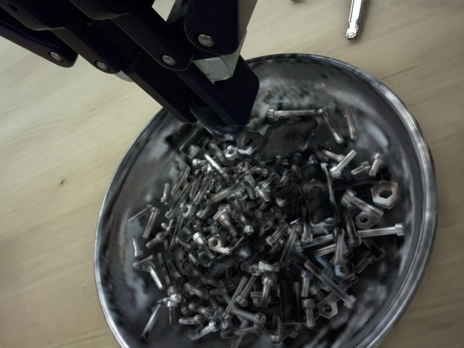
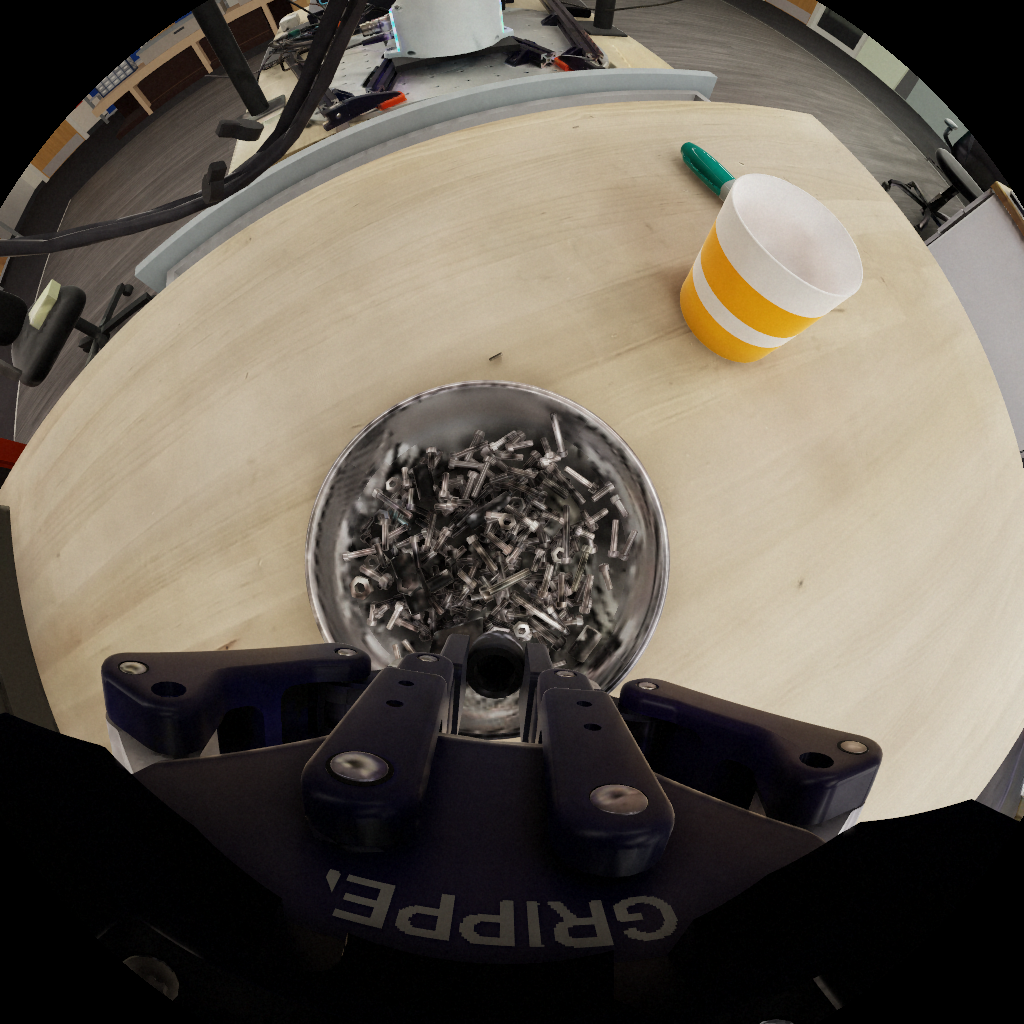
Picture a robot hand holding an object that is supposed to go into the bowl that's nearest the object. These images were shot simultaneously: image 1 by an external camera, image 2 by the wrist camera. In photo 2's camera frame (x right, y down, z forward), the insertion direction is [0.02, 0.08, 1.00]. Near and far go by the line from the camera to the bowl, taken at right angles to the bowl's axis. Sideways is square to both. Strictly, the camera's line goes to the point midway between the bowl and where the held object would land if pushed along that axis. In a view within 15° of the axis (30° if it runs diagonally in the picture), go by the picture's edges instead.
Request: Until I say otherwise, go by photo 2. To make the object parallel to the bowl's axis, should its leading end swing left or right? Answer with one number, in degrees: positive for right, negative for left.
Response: 0
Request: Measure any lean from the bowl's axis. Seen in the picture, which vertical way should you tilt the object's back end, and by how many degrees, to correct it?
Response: Up, 4°
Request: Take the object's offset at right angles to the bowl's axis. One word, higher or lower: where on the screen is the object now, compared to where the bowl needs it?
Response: lower
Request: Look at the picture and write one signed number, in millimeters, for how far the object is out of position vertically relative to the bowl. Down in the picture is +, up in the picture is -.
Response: +33.6 mm
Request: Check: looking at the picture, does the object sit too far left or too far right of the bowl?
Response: Too far right
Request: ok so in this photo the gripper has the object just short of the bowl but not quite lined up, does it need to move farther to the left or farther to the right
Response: farther to the left
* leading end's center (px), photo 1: (229, 118)
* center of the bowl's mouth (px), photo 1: (230, 198)
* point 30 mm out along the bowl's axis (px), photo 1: (188, 165)
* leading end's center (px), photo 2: (497, 656)
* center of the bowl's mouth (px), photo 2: (480, 563)
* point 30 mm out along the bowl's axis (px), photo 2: (470, 567)
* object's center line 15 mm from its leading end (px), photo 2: (494, 671)
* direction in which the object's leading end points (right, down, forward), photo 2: [0.02, 0.02, 1.00]
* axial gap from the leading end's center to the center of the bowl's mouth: 5.9 mm
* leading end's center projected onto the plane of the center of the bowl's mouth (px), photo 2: (498, 652)
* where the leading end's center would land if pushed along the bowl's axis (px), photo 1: (235, 125)
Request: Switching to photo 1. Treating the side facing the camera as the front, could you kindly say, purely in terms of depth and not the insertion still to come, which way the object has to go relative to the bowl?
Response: Toward the front
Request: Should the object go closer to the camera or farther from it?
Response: Closer
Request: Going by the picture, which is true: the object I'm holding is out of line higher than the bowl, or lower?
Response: higher
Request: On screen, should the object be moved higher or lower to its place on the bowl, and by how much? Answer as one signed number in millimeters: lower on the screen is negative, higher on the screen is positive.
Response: -23.3 mm
